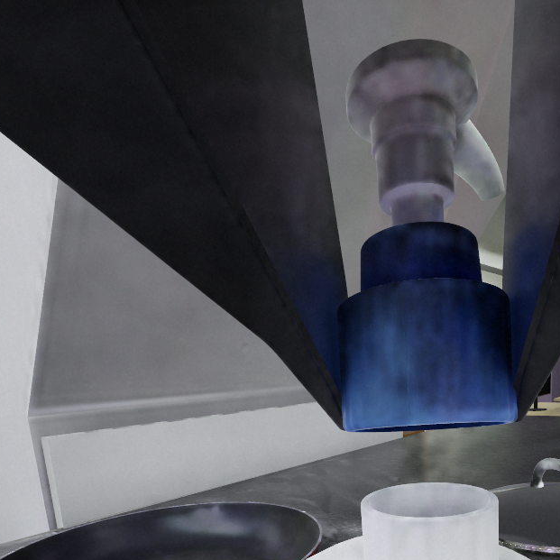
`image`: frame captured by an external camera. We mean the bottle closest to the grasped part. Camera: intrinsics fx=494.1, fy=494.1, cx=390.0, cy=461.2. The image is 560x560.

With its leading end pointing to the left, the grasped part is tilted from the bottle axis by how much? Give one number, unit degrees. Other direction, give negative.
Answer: -1

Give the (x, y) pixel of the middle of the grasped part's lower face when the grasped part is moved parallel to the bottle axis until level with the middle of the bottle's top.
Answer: (432, 506)

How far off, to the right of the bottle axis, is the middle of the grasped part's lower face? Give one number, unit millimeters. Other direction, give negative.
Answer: +1

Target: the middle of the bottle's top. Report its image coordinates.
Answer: (428, 498)

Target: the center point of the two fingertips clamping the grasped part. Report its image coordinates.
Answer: (423, 400)

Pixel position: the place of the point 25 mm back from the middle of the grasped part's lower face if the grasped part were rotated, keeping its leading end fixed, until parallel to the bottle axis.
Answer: (424, 278)

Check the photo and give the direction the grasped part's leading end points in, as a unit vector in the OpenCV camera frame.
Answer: [0.05, 1.00, 0.03]

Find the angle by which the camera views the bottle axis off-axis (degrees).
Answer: 74

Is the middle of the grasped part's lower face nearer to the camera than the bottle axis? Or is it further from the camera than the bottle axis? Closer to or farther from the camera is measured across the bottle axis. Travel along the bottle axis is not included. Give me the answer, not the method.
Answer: nearer

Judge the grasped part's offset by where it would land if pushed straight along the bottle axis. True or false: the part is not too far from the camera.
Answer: True

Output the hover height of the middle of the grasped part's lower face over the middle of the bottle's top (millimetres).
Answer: 15

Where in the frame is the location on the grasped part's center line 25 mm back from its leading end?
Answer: (422, 285)

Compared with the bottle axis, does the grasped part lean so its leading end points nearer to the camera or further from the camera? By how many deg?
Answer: 10° nearer

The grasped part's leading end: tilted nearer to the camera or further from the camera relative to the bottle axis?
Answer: nearer

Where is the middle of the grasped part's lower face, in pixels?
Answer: (429, 427)
